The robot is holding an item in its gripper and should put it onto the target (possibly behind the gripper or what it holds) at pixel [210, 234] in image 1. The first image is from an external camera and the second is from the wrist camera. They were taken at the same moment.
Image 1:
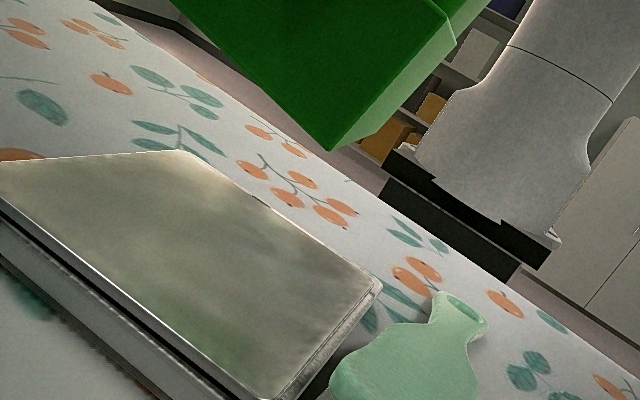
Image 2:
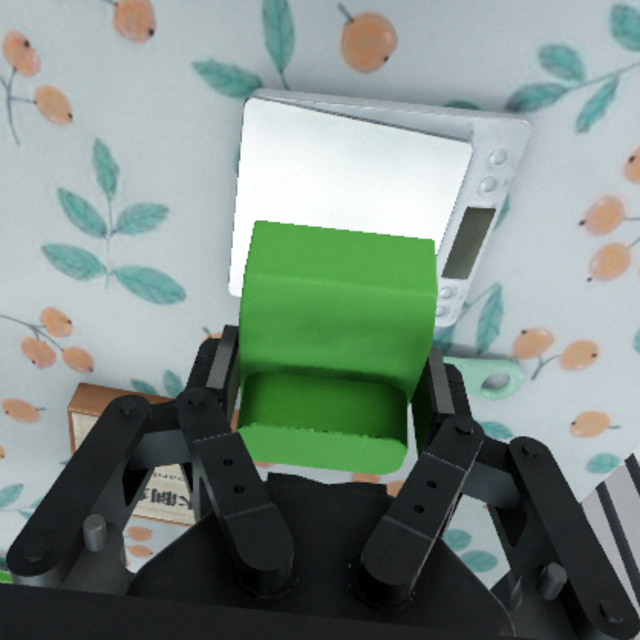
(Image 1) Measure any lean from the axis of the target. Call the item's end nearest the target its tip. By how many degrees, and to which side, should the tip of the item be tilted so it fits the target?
11° to the right
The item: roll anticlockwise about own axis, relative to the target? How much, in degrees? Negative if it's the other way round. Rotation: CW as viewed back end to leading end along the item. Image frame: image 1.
4
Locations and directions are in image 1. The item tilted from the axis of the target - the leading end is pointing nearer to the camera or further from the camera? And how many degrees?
5 deg further
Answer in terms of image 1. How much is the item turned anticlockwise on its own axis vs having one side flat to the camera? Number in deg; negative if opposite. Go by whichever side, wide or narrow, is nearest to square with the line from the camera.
-17
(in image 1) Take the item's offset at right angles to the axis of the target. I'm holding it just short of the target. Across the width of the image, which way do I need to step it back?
To the right.
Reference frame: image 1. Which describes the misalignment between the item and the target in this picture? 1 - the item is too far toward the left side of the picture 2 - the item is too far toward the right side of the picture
1
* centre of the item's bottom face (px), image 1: (278, 66)
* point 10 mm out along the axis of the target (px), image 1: (224, 209)
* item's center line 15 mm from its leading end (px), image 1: (311, 25)
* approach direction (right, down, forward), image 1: [-0.48, 0.83, 0.30]
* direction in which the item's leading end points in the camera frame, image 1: [-0.64, 0.69, 0.33]
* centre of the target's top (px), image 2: (338, 226)
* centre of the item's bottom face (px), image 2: (335, 290)
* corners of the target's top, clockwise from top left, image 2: (243, 95), (480, 138), (412, 327), (225, 297)
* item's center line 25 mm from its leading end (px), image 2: (331, 342)
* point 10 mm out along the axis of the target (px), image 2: (338, 237)
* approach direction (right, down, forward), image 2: [0.06, -0.65, 0.76]
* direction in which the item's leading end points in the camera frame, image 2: [0.09, -0.79, 0.60]
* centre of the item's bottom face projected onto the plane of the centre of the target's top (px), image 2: (337, 216)
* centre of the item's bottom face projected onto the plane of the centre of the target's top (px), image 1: (197, 227)
